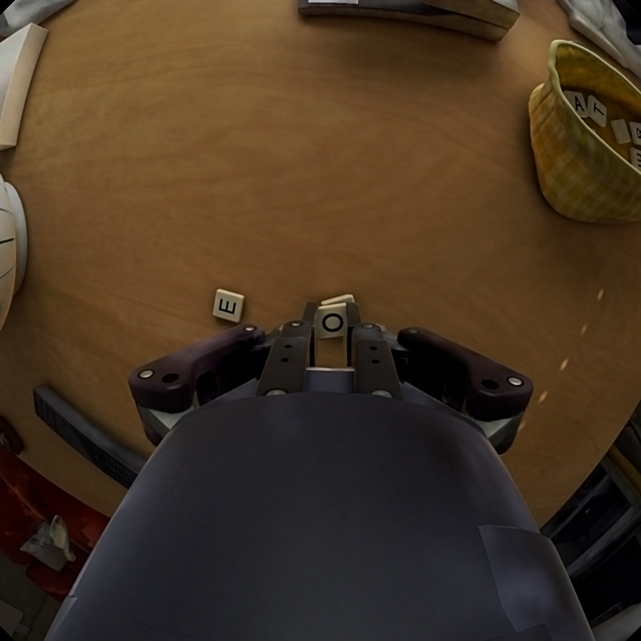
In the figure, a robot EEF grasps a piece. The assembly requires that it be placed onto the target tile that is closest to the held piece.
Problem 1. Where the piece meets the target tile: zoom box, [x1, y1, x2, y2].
[290, 270, 390, 370]
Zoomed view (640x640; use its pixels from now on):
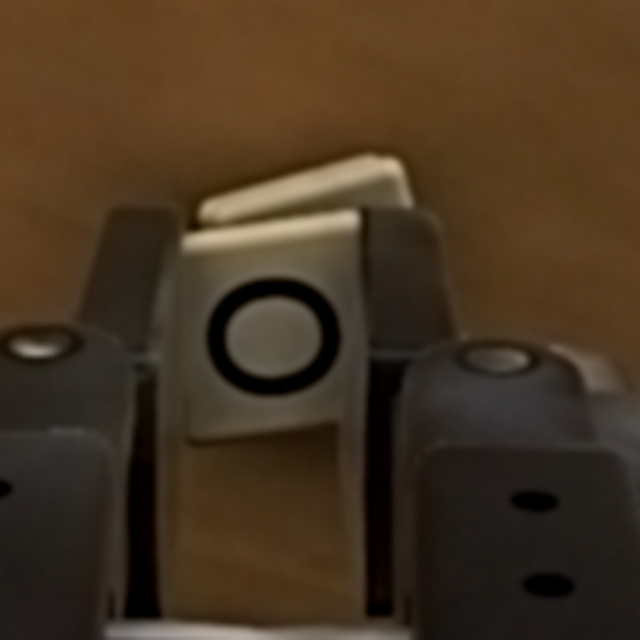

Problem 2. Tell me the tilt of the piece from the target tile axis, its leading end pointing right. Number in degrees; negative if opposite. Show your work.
Leading end at (273, 324)
10 mm back along its center line: (271, 356)
If it were straight, that would be at (272, 364)
The difference has a component of 0.0 px right
At about 11.95 px/mm, that's 0.0 / 11.95 = 0.0 mm
Its tail end leans asin(0.0 / 10) = 0° that way
Final answer: 0

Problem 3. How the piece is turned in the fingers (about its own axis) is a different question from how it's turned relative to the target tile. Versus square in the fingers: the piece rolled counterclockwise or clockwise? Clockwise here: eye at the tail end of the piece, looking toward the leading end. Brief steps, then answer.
Across its leading end, its midline runs from (168, 338) to (378, 309)
Square in the fingers, that would run from (167, 322) to (379, 326)
So it's rolled about 10° counterclockwise
Final answer: Counterclockwise

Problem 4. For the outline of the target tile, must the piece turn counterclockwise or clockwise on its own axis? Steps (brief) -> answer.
Across its leading end, its midline runs from (168, 338) to (378, 309)
Matched to the target tile, that would run from (171, 352) to (375, 296)
So it's rolled about 8° clockwise
Final answer: Counterclockwise

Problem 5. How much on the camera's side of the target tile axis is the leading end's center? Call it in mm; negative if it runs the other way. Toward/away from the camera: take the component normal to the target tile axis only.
0.4
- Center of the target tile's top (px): (330, 281)
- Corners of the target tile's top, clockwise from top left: (206, 215), (400, 162), (451, 345), (263, 395)
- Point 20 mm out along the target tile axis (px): (335, 355)
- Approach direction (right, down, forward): [0.05, -0.34, 0.94]
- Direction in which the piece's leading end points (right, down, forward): [0.05, -0.27, 0.96]
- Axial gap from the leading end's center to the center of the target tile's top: 12.9 mm
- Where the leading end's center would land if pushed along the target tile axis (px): (274, 278)
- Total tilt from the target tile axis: 4 deg
